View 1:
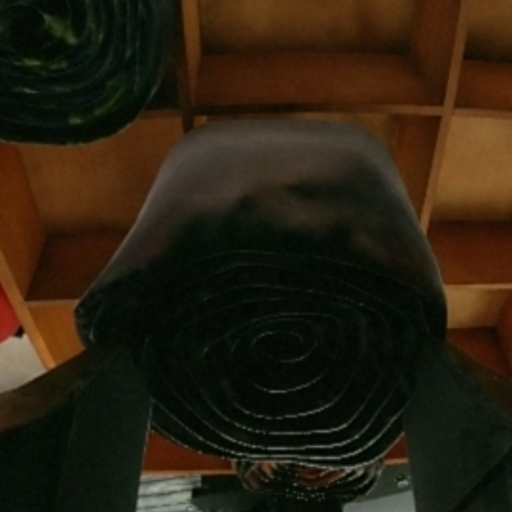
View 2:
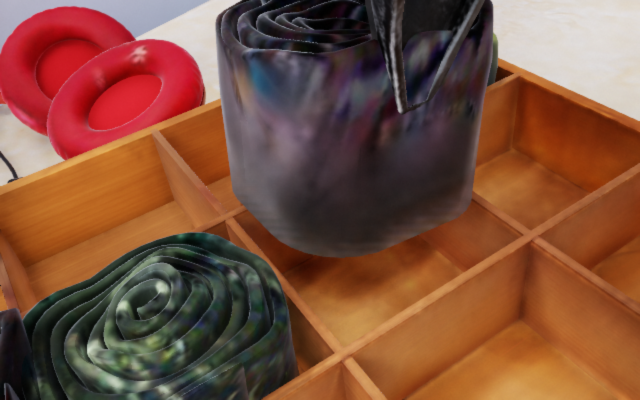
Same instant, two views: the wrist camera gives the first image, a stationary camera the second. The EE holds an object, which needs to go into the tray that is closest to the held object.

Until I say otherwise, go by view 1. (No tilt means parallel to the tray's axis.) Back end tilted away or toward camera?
toward
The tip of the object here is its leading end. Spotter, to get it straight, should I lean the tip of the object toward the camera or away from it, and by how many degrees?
Toward the camera, 8°
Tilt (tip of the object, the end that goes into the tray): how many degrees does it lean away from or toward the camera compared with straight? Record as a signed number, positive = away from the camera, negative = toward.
8°
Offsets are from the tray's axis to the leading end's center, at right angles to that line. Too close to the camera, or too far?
Too close.
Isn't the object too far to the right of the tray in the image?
No
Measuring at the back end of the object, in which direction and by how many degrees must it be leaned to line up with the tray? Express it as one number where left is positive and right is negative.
-3°
